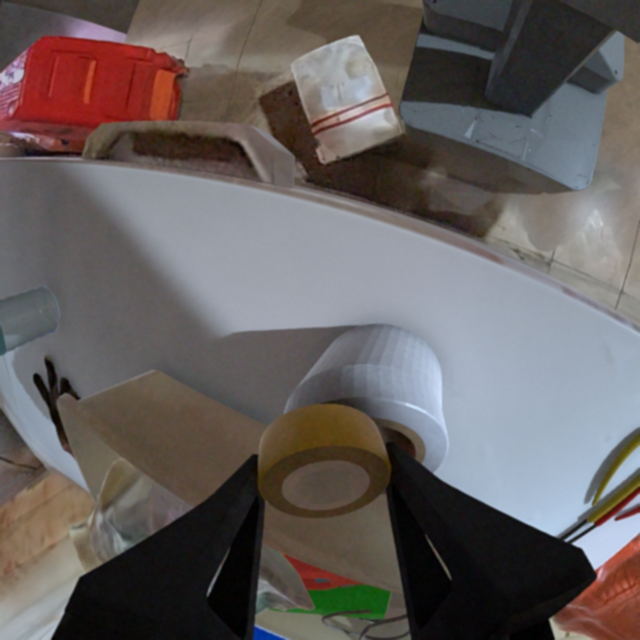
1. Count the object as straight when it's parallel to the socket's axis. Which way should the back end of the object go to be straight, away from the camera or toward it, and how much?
Away from the camera, 6 degrees.
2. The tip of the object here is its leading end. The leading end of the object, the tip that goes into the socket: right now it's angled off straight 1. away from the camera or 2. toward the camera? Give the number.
1
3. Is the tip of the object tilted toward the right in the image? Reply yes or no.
no
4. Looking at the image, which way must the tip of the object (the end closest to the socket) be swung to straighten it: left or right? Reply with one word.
right
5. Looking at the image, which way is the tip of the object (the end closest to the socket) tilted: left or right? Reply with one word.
left
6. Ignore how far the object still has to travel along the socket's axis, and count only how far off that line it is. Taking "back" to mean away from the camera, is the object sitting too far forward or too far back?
too far forward
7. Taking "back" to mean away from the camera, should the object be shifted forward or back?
back
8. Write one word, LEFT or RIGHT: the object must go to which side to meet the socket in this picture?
RIGHT
